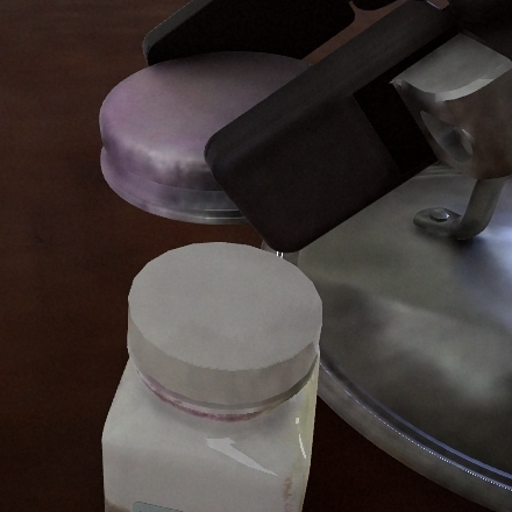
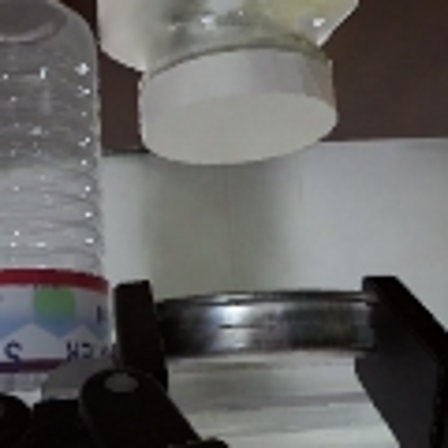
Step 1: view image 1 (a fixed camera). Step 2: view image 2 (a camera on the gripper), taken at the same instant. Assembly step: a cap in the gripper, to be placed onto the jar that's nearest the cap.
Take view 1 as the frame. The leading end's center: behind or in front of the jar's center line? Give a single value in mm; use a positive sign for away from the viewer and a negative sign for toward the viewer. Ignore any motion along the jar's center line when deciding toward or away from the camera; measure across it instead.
-1.1

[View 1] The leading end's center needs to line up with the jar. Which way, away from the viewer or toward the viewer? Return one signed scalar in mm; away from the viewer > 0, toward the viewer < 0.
1.1
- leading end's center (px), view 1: [227, 153]
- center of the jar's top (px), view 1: [225, 299]
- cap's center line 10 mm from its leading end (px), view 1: [225, 102]
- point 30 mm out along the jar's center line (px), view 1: [235, 170]
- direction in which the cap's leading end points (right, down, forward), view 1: [0.07, 0.86, 0.51]
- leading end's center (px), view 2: [257, 301]
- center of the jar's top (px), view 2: [238, 132]
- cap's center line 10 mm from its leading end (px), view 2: [260, 354]
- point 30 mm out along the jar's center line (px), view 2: [254, 279]
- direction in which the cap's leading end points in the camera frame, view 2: [-0.02, -0.98, 0.22]
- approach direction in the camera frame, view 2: [-0.05, -0.95, 0.31]
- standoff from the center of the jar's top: 33.8 mm
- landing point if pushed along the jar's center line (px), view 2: [239, 135]
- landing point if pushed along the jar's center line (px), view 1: [216, 301]
